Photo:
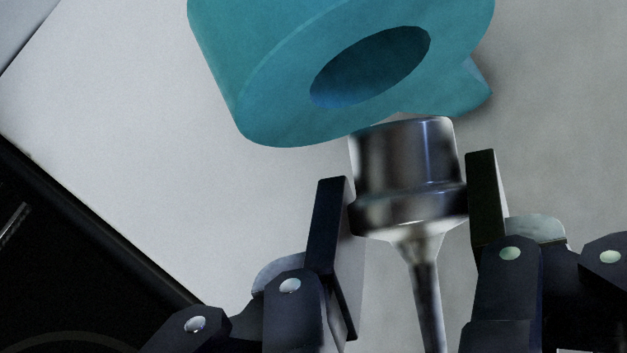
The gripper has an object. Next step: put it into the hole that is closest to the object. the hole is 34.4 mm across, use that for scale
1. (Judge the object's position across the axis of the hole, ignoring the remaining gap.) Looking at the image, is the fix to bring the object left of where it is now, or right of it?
The fix is to bring it right.

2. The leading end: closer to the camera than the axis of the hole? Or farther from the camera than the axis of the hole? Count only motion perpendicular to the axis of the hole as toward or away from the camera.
Closer

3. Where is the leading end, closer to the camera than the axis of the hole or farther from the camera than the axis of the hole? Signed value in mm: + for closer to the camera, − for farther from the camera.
2.6

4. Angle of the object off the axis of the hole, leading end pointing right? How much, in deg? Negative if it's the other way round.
20

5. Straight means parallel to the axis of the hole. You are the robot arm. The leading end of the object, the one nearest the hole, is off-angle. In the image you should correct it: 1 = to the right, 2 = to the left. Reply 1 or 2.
2

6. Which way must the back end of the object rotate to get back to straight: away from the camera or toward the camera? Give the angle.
Toward the camera, 13°

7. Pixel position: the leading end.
[399, 125]

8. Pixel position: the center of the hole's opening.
[371, 69]

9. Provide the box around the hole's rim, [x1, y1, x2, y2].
[309, 25, 430, 108]

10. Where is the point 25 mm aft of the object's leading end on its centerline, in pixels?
[415, 227]

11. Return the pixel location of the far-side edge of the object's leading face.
[405, 130]

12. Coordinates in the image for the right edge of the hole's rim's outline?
[430, 35]

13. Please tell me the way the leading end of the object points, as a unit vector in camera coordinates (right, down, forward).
[-0.16, -0.98, 0.13]

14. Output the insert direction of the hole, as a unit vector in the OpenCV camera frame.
[-0.46, -0.82, 0.36]

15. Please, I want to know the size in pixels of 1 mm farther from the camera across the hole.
1.6

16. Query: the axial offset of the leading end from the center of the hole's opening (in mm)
18.2

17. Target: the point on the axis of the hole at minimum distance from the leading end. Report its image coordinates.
[403, 127]

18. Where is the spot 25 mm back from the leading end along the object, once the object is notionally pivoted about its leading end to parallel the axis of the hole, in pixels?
[448, 213]

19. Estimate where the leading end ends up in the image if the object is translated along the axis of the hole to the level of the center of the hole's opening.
[366, 66]
